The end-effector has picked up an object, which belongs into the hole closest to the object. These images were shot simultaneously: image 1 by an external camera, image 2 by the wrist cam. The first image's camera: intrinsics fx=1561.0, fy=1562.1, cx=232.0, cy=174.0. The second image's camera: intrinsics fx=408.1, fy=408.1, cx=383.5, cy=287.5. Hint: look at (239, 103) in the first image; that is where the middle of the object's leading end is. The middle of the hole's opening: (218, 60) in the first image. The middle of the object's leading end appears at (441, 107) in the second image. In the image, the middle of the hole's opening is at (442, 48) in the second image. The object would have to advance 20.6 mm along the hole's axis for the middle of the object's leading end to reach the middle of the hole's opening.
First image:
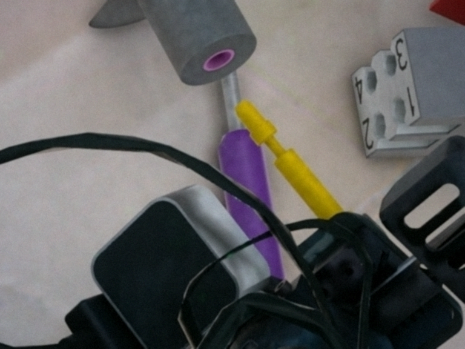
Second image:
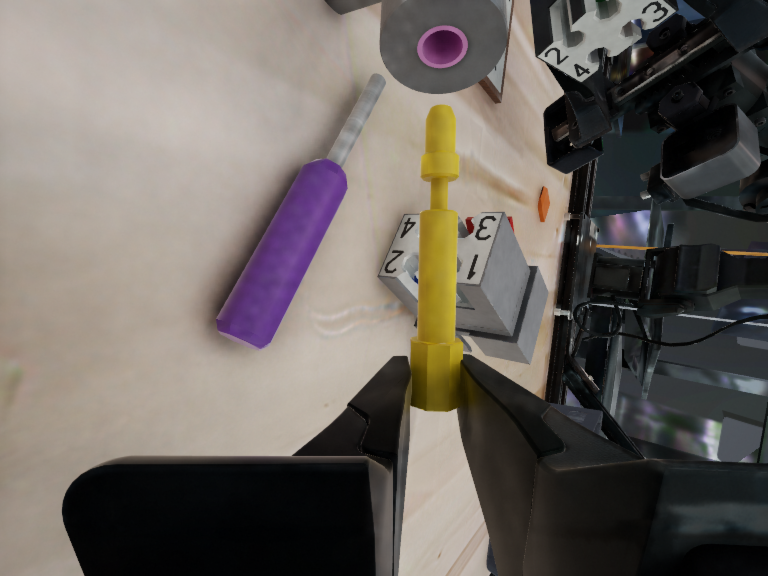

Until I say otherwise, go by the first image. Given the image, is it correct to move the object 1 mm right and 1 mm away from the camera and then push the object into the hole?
Not yet. Swing the object's rear end 10° left and 17° towards the camera, pivoting on its leading end. Then make that move, and guide it straight in.
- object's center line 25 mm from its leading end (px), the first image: (281, 154)
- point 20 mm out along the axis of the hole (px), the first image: (242, 101)
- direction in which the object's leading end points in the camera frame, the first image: [-0.63, -0.77, 0.07]
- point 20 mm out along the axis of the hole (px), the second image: (442, 110)
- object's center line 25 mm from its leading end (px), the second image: (438, 209)
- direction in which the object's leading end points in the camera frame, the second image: [0.01, -1.00, -0.05]
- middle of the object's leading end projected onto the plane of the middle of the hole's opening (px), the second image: (440, 42)
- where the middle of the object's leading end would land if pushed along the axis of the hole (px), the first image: (215, 60)
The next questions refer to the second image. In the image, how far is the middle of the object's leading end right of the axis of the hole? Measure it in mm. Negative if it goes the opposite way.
0
